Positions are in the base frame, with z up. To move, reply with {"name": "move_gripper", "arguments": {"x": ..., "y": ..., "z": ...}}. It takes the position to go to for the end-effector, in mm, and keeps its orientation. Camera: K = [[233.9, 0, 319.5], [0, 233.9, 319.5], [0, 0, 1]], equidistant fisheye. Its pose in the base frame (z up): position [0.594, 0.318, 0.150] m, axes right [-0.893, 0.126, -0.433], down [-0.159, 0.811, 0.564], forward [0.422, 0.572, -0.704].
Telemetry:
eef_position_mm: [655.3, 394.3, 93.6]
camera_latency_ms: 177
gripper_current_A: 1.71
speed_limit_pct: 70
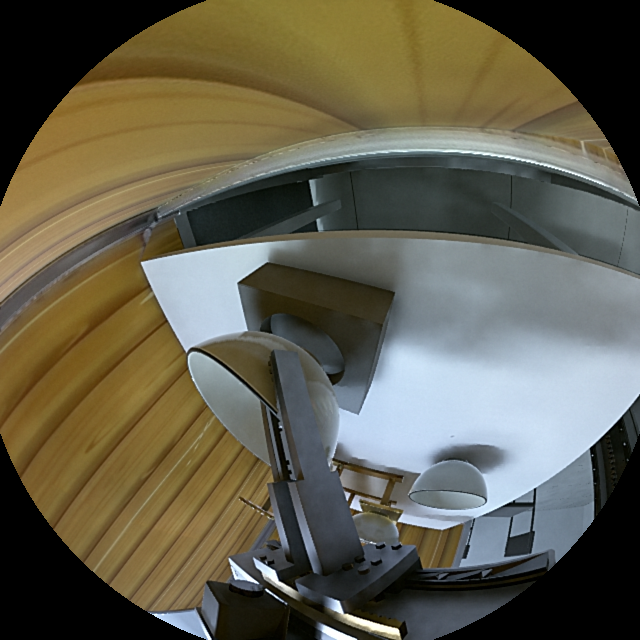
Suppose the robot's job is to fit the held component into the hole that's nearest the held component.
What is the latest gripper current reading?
1.71 A
